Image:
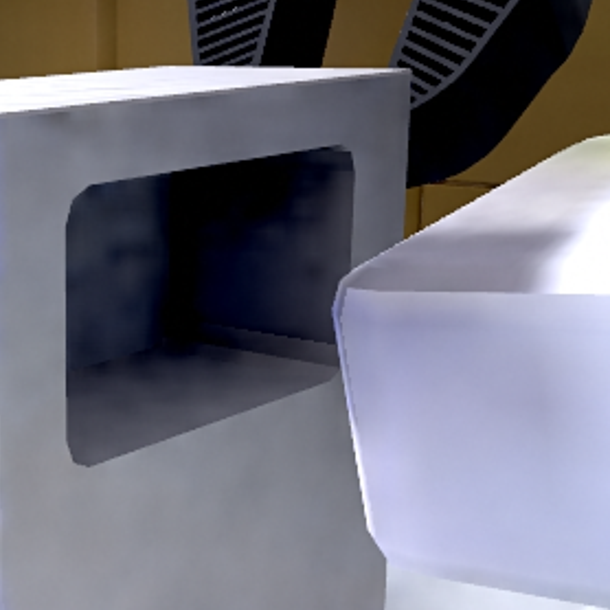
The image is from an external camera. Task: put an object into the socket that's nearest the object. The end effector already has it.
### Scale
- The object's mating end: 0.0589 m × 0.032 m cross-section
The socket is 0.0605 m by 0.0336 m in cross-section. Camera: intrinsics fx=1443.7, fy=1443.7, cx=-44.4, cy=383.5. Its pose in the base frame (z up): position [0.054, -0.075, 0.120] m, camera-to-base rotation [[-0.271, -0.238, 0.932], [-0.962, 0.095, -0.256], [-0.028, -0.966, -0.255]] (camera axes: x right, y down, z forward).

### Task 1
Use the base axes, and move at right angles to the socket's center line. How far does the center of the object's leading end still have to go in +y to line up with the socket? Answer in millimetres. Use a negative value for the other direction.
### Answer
0.0
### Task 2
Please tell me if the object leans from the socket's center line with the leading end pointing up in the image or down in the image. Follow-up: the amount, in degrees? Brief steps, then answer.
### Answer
Leading end at (468, 334)
10 mm back along its center line: (554, 337)
If it were straight, that would be at (555, 348)
The difference has a component of 10.1 px up in the image
At about 9.38 px/mm, that's 10.1 / 9.38 = 1.1 mm
Its back end leans asin(1.1 / 10) = 6° that way, so its leading end points down in the image
So: Down, 6°
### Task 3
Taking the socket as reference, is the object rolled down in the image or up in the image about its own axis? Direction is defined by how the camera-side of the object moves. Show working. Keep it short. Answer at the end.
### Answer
Across its leading end, its midline runs from (449, 206) to (485, 456)
Matched to the socket, that would run from (461, 202) to (474, 463)
So it's rolled about 10° down in the image
So: Down
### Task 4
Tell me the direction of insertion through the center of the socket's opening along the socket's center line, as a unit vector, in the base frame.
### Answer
[0.88, 0.47, 0.00]
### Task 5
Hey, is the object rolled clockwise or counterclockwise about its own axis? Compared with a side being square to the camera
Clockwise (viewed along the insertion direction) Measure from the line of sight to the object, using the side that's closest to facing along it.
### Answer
Counterclockwise
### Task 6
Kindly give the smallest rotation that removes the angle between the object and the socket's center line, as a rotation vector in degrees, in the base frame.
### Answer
[3, -6, 2]
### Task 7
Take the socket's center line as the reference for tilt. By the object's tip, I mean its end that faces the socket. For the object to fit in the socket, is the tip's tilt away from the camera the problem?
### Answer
Yes
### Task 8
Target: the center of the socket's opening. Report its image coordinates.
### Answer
(223, 294)
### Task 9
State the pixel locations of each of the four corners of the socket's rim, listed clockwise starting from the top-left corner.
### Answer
(63, 189), (356, 141), (346, 375), (66, 475)
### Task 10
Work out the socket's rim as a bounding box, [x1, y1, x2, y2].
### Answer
[63, 141, 356, 475]
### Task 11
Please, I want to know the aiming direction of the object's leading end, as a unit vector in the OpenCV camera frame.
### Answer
[-0.66, -0.06, 0.75]
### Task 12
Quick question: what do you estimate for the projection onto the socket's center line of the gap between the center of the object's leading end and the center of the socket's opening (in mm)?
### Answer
33.4 mm
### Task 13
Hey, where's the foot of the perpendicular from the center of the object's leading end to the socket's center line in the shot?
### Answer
(468, 330)
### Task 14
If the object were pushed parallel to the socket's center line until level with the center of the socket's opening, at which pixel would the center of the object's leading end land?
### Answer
(223, 297)
